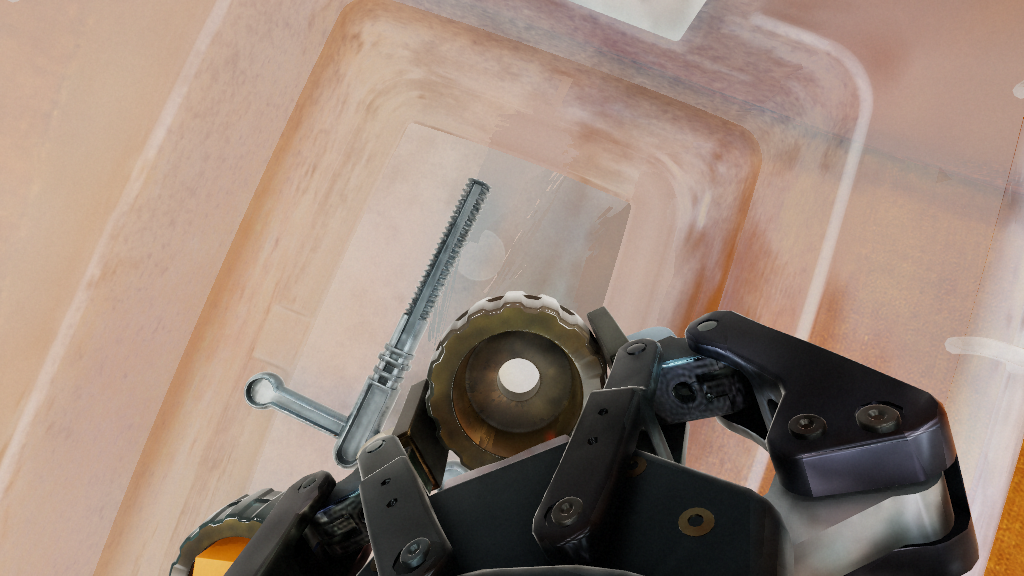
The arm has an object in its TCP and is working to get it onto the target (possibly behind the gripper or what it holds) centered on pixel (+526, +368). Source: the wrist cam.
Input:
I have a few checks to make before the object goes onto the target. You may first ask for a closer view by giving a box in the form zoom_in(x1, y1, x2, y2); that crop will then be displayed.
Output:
zoom_in(420, 250, 670, 500)
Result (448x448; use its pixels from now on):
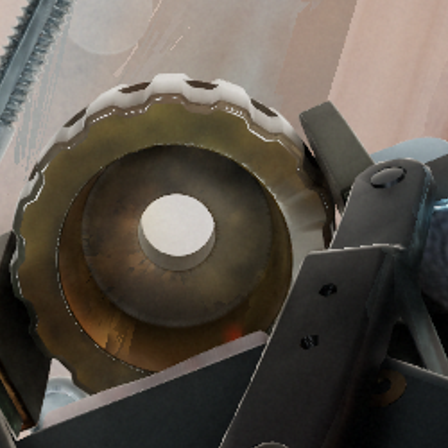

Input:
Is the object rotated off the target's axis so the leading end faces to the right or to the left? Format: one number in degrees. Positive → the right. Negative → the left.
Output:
-1

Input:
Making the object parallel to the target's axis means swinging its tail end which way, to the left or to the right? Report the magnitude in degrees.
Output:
1 degree left

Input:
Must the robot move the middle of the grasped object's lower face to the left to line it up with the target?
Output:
No

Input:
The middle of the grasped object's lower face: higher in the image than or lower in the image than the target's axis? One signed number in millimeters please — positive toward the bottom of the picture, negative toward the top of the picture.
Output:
0.1

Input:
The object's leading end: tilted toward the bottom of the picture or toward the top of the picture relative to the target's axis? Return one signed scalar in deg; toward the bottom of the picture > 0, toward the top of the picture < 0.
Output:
-5

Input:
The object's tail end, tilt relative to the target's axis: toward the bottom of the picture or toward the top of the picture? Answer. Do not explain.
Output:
Down

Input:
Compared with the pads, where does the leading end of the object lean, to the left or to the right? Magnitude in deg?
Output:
2 degrees left
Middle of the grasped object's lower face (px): [177, 218]
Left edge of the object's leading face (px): [32, 218]
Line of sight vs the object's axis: 13 degrees
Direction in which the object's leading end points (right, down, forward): [0.04, -0.05, 1.00]
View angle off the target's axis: 8 degrees

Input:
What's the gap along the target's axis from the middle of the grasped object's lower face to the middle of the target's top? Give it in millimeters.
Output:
Can't tell exactly from nearly end-on: about 0 to 20 mm. A side view would help.
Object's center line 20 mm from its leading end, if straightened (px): [174, 234]
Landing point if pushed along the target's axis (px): [179, 212]
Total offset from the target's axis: 2.5 mm
